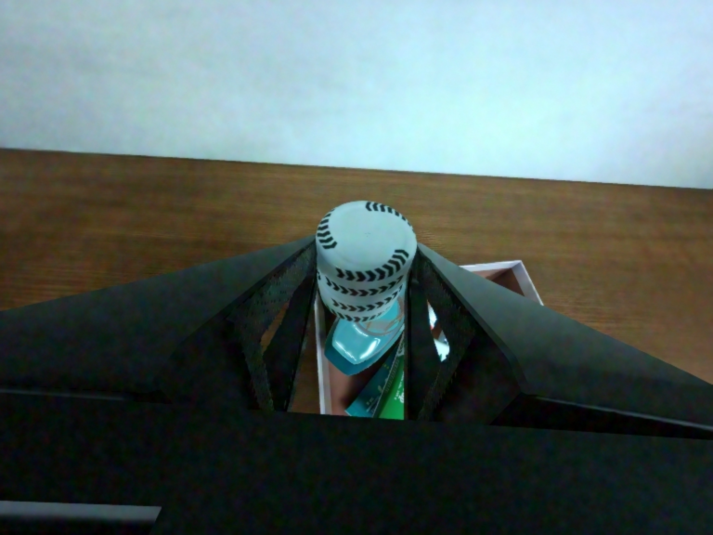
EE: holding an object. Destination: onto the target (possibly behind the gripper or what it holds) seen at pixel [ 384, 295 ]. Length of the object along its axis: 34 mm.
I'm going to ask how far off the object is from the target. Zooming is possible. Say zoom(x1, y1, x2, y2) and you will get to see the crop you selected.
zoom(230, 150, 430, 350)
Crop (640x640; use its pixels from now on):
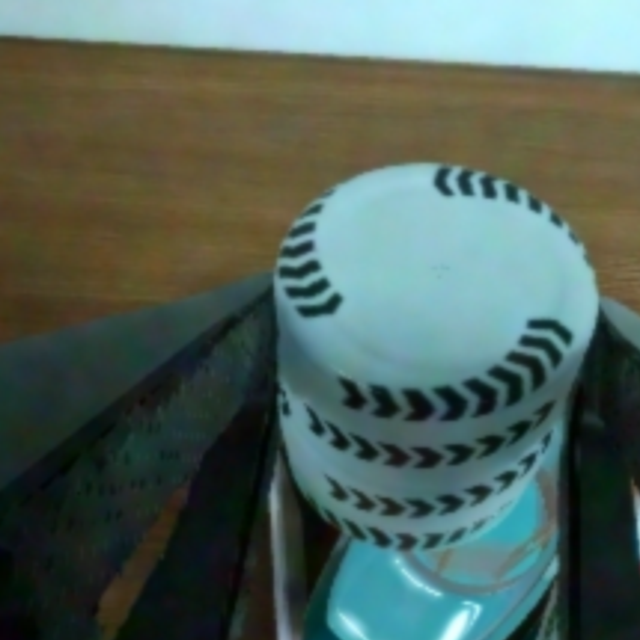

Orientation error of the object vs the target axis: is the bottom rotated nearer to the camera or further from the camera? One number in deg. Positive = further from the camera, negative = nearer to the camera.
-9

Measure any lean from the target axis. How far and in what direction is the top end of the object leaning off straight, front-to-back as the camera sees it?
9° away from the camera
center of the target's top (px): (495, 465)
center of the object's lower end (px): (410, 437)
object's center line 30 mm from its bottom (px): (434, 292)
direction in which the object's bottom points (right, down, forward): [-0.07, 0.54, 0.84]
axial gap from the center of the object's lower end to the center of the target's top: 10.6 mm
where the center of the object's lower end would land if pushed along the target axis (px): (406, 461)
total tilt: 9 degrees
